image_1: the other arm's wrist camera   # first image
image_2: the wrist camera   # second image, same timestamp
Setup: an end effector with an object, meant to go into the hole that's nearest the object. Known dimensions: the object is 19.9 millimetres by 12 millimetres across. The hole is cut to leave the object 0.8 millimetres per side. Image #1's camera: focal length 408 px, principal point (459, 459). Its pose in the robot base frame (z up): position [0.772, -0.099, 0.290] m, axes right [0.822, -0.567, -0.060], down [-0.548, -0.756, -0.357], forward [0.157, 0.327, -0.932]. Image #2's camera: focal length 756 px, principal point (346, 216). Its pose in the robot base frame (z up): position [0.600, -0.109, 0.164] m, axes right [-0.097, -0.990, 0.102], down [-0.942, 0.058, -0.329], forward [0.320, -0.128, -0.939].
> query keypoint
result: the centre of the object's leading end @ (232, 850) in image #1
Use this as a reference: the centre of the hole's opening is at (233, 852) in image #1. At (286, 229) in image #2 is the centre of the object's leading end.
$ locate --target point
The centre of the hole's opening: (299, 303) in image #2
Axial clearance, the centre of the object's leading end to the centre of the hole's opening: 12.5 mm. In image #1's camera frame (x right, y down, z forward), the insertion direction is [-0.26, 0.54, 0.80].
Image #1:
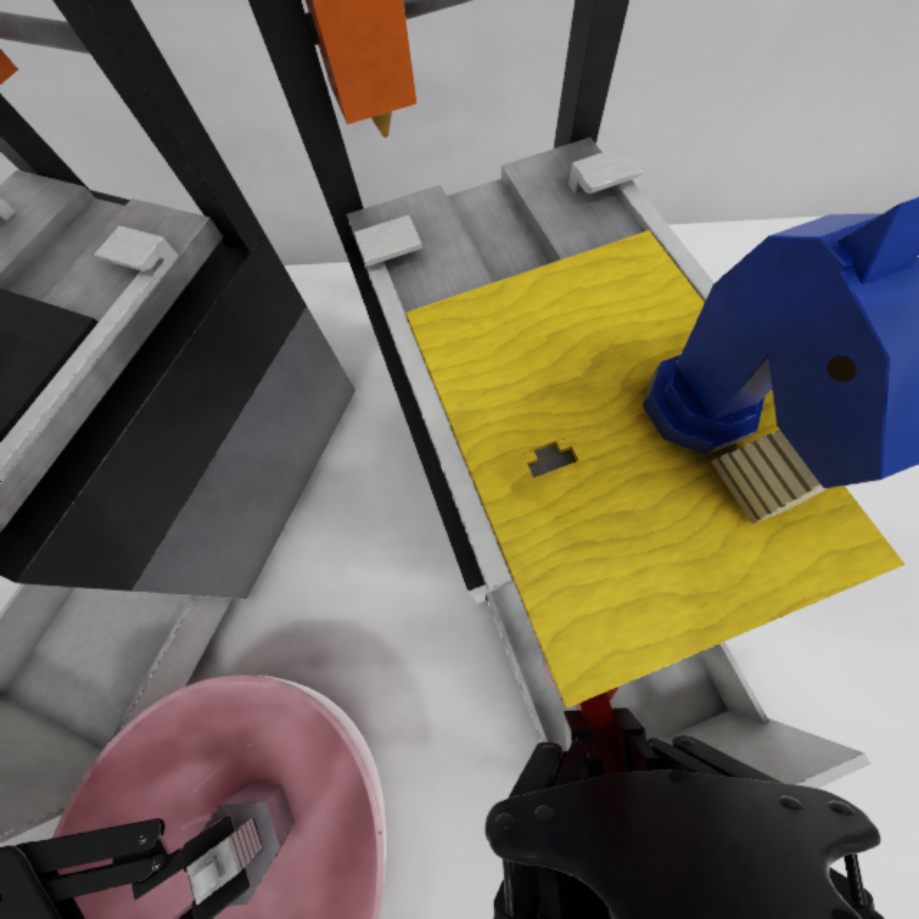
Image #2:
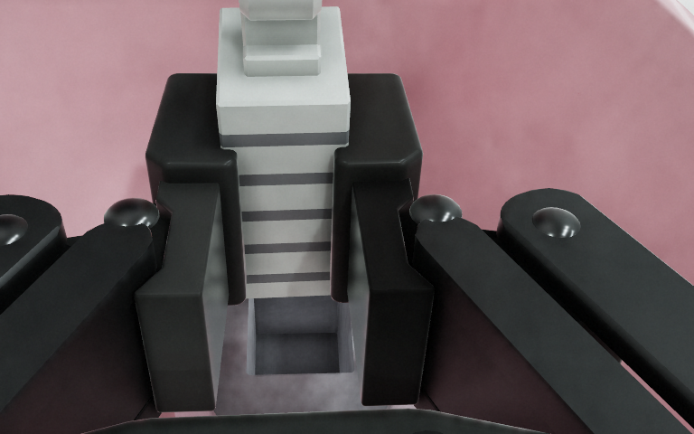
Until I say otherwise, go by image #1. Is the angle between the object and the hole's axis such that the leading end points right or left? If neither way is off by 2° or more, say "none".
Right

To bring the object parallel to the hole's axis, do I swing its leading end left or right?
Left

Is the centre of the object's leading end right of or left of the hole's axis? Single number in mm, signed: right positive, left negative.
+1

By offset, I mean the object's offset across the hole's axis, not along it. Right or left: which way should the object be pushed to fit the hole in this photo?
It should be pushed to the left.

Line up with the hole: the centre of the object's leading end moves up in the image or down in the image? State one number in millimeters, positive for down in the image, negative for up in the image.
+3

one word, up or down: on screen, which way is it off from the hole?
up

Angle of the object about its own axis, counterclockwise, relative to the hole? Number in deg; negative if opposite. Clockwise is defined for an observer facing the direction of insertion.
+1.4

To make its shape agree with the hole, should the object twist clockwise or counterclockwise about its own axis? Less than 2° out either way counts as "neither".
neither

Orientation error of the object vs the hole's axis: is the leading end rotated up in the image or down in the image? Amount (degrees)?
1.4° up

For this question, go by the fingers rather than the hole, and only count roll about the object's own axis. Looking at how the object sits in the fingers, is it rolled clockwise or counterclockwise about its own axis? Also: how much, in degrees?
1.4° counterclockwise

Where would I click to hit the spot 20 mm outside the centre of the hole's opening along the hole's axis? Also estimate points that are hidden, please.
(224, 863)

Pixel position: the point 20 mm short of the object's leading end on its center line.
(218, 864)

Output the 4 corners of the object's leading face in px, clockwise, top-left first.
(202, 853), (252, 817), (261, 847), (211, 886)

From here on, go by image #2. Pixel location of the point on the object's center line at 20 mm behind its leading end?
(283, 112)

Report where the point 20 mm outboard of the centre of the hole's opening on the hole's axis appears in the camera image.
(300, 201)

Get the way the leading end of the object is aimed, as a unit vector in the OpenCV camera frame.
[-0.05, 0.61, 0.79]

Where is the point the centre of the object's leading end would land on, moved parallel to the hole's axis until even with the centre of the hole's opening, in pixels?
(286, 289)

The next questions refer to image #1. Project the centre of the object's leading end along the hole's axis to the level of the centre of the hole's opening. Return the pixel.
(237, 844)

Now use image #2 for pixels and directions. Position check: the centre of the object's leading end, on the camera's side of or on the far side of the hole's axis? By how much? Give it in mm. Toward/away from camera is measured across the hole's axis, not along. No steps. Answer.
2 mm to the far side
